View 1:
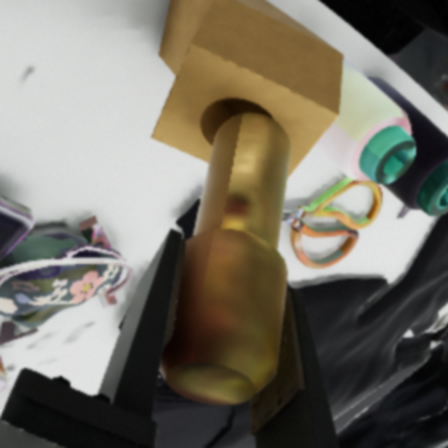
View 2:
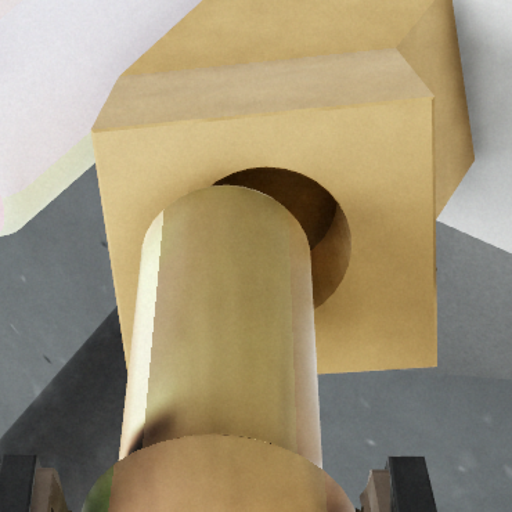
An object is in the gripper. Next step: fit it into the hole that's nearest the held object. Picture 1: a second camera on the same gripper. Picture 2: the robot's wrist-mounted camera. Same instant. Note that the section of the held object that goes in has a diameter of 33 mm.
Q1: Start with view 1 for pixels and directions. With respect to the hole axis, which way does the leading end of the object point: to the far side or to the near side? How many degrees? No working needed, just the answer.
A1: Far side, 9°
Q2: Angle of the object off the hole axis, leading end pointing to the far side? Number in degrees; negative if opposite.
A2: 9
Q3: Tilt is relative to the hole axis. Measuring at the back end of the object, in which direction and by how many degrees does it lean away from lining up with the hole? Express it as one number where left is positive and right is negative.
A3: -3°
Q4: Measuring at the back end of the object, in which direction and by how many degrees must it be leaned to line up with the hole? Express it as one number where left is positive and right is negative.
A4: +3°
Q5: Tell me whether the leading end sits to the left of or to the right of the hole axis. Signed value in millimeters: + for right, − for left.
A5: 7.4
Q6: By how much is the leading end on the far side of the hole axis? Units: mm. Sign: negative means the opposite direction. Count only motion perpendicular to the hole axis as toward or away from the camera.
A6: 2.6
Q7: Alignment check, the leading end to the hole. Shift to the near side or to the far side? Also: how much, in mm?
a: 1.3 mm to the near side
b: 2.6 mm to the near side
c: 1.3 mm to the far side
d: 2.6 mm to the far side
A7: b
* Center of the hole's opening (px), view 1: (238, 129)
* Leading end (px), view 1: (252, 143)
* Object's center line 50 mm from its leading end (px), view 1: (239, 223)
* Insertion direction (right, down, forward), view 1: [0.21, -0.77, 0.60]
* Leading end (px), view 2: (225, 253)
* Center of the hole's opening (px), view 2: (264, 248)
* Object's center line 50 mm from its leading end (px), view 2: (221, 431)
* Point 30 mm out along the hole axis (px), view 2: (269, 316)
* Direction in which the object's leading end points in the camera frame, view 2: [0.07, -0.53, 0.85]
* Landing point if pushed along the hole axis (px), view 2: (225, 246)
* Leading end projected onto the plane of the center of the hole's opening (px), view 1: (254, 138)
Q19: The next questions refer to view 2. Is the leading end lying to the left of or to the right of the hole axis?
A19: Left
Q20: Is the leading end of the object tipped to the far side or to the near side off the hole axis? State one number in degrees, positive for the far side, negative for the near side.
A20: -10
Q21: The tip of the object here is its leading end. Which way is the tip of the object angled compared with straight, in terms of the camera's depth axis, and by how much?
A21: Toward the camera, 10°
